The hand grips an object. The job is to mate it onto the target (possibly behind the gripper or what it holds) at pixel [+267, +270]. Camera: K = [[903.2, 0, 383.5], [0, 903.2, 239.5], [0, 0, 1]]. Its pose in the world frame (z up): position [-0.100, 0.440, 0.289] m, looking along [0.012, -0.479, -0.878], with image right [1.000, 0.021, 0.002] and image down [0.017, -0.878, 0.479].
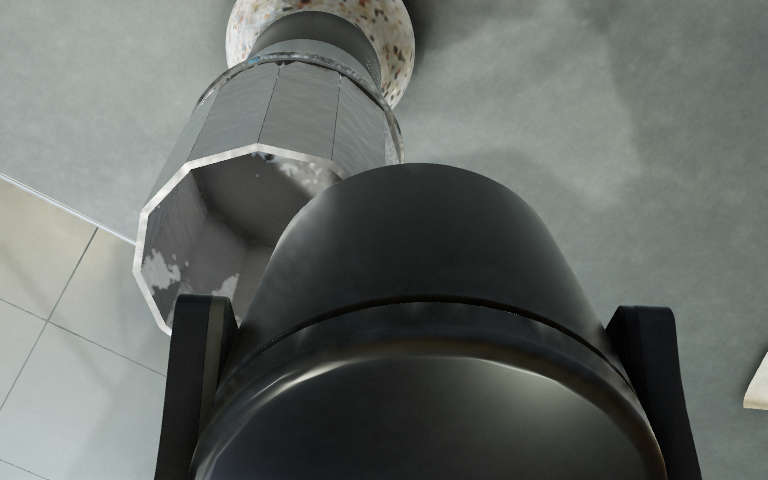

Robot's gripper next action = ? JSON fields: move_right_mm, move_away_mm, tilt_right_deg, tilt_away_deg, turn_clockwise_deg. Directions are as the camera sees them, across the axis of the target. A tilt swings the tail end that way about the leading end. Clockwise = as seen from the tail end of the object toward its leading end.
{"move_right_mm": -26.2, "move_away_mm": 4.5, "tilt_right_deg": -1, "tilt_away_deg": -3, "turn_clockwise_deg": 0}
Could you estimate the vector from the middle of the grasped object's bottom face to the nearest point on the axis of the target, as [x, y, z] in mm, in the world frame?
[-26.4, -2.6, 0.0]
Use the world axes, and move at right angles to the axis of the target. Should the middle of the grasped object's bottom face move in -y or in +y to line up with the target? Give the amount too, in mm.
-y, 3 mm
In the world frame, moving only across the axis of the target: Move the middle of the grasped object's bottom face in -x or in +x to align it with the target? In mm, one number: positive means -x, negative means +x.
26
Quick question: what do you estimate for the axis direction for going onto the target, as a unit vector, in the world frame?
[0.00, 0.00, -1.00]
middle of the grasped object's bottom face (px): [414, 291]
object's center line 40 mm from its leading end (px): [426, 463]
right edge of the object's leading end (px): [559, 302]
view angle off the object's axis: 35°
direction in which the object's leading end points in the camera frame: [-0.01, -0.52, 0.85]
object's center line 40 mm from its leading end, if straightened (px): [424, 452]
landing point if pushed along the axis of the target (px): [413, 260]
